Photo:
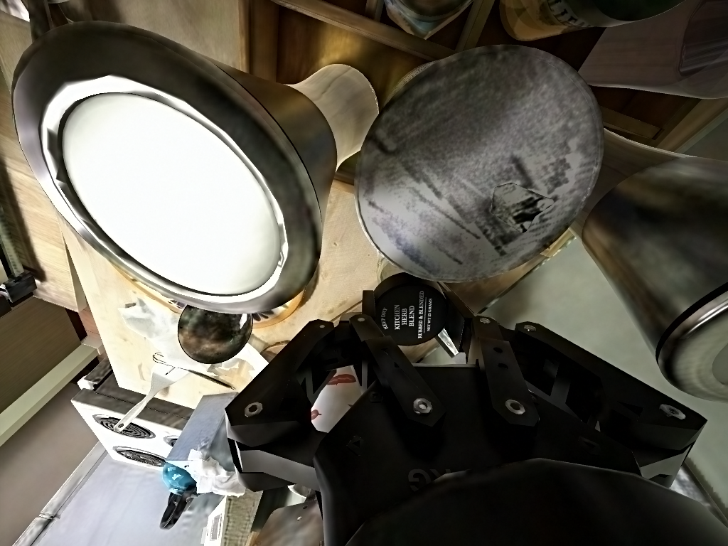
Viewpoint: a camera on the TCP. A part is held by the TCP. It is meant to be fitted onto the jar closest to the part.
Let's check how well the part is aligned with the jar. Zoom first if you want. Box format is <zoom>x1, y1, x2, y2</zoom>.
<zoom>360, 240, 480, 360</zoom>
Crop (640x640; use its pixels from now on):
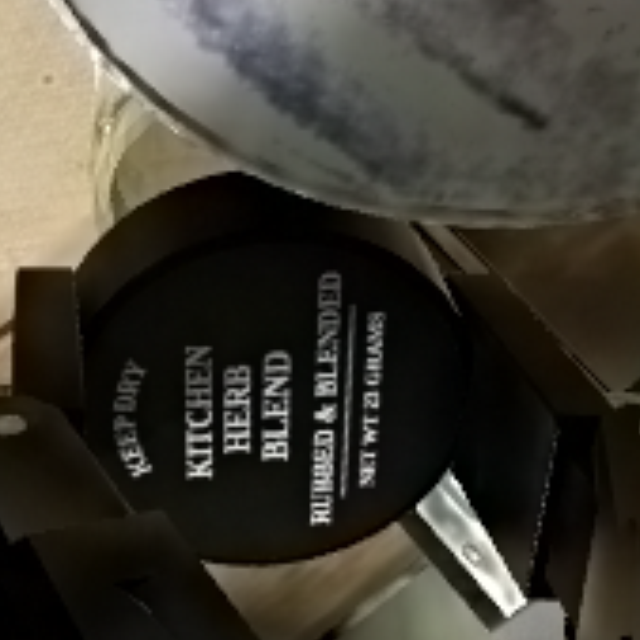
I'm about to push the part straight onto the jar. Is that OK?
No. Tilt the part's back end 8° left and 11° away from the camera, pivoting on its leading end. Then slide it straight on.
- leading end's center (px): (249,342)
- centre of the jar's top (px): (248,210)
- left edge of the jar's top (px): (92,213)
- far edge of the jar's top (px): (251,323)
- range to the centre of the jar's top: 19.2 cm
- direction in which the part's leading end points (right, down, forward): [0.00, -0.46, 0.89]
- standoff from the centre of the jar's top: 26 mm
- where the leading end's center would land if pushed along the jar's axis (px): (247,209)
